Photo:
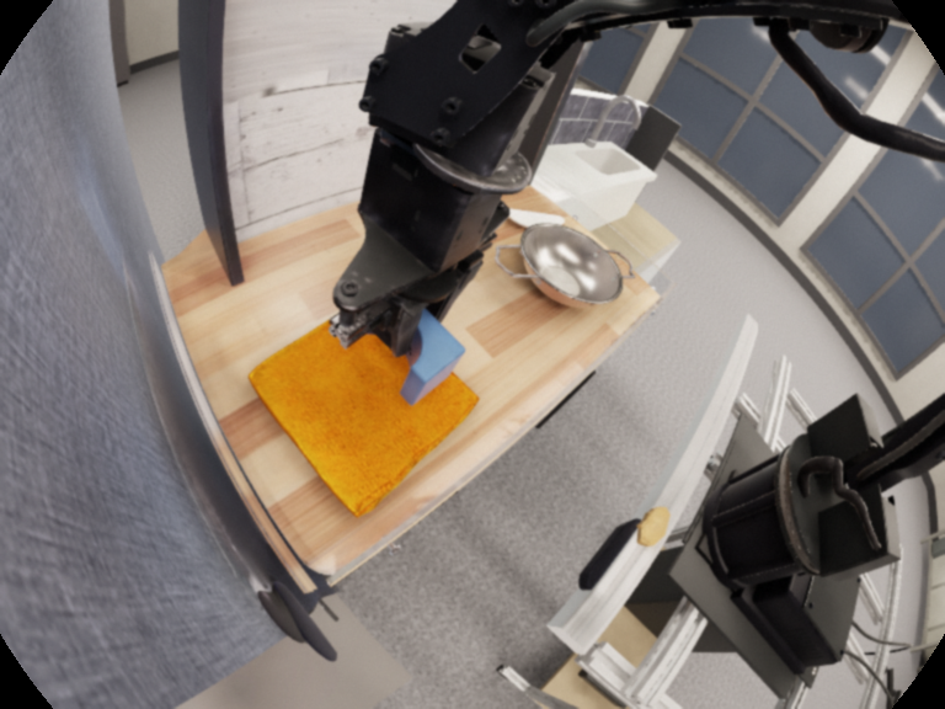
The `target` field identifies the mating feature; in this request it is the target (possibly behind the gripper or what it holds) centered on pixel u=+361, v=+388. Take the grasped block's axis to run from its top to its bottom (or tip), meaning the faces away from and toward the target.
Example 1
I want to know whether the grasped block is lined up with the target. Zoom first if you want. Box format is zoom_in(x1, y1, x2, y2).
zoom_in(110, 170, 590, 650)
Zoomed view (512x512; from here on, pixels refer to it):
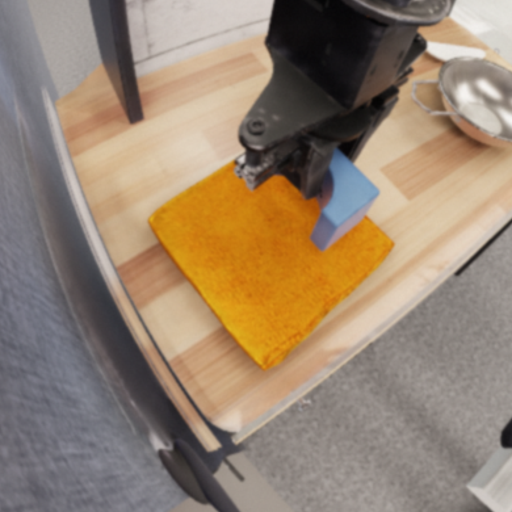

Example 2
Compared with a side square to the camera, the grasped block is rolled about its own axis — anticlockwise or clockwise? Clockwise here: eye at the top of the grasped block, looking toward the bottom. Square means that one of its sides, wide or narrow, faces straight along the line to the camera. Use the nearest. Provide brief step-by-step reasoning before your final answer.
Across its bottom, its midline runs from (269, 155) to (342, 236)
Square to the camera, that would run from (249, 177) to (358, 211)
So it's rolled about 35° clockwise
So: Clockwise

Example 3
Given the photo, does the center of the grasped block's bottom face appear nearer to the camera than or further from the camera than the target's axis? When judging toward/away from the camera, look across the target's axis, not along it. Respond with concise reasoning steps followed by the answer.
Bottom at (304, 194), target at (268, 232)
Gap along the axis ≈ 22.6 mm
Pushed straight on, it lands at (300, 217)
Its miss has a component of 19.0 px further from the camera
Scale that way ≈ 1.59 px/mm
Offset = 19.0 / 1.59 = 11.9 mm
So: Further

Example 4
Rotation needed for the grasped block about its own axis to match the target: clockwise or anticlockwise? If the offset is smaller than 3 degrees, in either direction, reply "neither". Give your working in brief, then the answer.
Across its bottom, its midline runs from (269, 155) to (342, 236)
Matched to the target, that would run from (267, 156) to (344, 235)
So it's rolled about 2° clockwise
So: neither

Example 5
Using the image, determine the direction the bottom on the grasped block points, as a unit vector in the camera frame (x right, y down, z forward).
[-0.32, 0.49, 0.81]
